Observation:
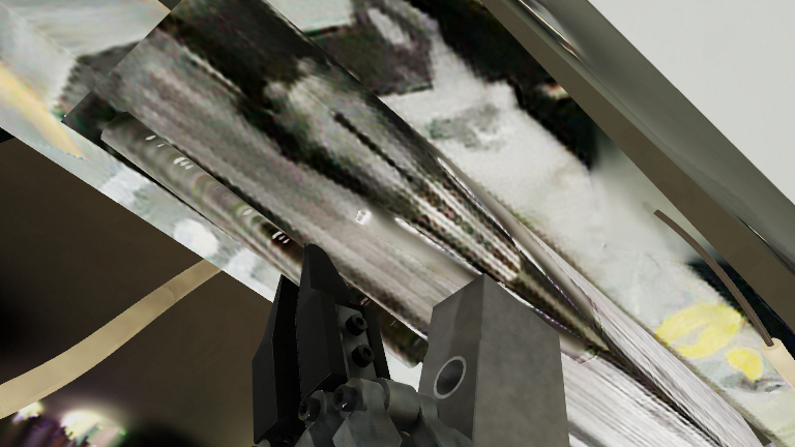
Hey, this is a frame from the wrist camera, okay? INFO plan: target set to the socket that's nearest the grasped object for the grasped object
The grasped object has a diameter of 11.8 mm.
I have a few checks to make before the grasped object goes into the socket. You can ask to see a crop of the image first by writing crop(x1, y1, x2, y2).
crop(360, 290, 490, 420)
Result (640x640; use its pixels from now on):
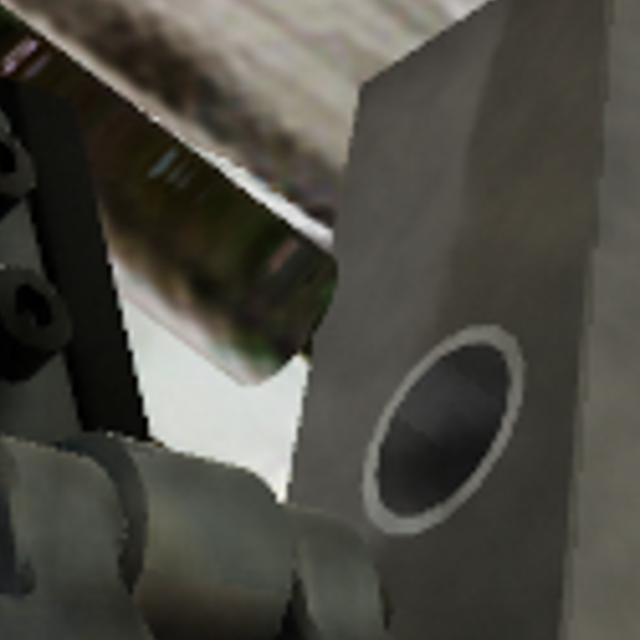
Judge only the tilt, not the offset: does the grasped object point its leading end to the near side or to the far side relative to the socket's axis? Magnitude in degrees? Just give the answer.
3° to the near side
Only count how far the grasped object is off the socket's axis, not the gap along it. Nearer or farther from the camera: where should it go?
nearer
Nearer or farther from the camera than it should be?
farther
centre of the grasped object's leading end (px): (284, 318)
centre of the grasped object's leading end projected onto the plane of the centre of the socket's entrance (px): (423, 417)
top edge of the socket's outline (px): (495, 345)
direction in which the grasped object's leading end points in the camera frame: [0.76, 0.62, 0.20]
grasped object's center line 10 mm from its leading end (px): (184, 243)
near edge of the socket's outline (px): (485, 458)
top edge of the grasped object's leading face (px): (331, 252)
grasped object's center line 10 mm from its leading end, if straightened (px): (184, 247)
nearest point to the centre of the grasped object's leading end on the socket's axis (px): (301, 327)
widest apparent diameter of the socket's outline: 197 px
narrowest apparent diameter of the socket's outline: 101 px
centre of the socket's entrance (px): (441, 427)
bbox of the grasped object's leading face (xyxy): [232, 250, 338, 387]
